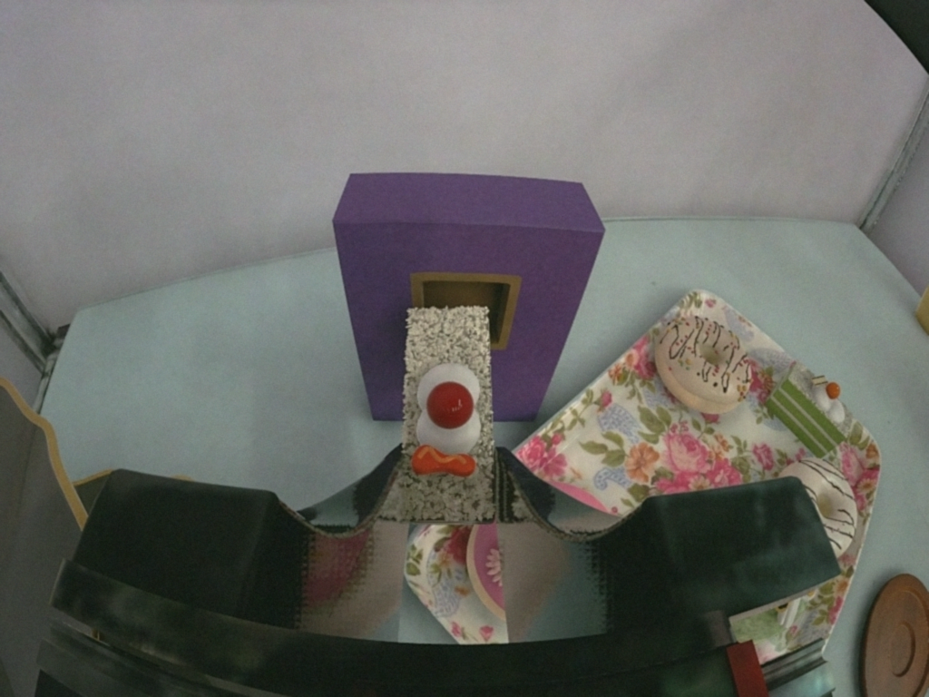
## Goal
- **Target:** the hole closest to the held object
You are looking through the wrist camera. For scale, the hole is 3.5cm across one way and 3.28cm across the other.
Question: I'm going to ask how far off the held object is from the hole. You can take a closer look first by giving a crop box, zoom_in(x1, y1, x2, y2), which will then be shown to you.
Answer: zoom_in(320, 180, 680, 540)
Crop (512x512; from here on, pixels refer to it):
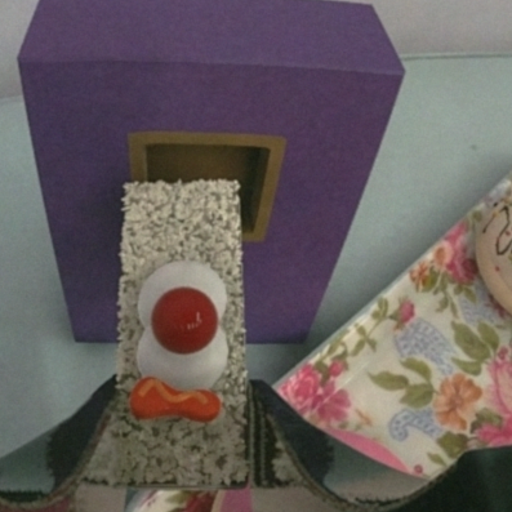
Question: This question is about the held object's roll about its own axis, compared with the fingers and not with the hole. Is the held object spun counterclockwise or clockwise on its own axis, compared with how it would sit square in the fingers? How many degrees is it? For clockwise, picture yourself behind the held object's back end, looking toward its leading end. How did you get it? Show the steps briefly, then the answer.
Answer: Across its leading end, its midline runs from (132, 210) to (239, 206)
Square in the fingers, that would run from (131, 208) to (239, 208)
So it's rolled about 5° counterclockwise
=> 5 deg counterclockwise
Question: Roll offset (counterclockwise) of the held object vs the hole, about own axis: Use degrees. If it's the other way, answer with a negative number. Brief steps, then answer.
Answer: Across its leading end, its midline runs from (132, 210) to (239, 206)
Matched to the hole, that would run from (131, 207) to (238, 209)
So it's rolled about 7° counterclockwise
=> 7
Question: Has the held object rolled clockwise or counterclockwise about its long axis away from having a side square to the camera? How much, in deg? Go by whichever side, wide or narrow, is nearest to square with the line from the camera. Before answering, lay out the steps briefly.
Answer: Across its leading end, its midline runs from (132, 210) to (239, 206)
Square to the camera, that would run from (131, 208) to (239, 208)
So it's rolled about 5° counterclockwise
=> 5 deg counterclockwise
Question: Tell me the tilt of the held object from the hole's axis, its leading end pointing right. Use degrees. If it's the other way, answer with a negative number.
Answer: 1
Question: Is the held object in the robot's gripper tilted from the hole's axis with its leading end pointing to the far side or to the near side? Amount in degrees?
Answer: 12 deg to the near side
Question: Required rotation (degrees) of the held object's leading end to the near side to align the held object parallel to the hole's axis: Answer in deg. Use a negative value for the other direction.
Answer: -12
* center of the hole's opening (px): (203, 191)
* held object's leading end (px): (185, 208)
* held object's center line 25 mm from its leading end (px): (185, 295)
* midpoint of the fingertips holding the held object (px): (183, 374)
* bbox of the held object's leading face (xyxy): [122, 174, 239, 236]
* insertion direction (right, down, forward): [-0.03, -0.78, 0.63]
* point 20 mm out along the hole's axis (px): (205, 249)
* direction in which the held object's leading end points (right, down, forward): [-0.01, -0.89, 0.45]
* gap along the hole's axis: 6.0 mm
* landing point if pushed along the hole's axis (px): (185, 191)
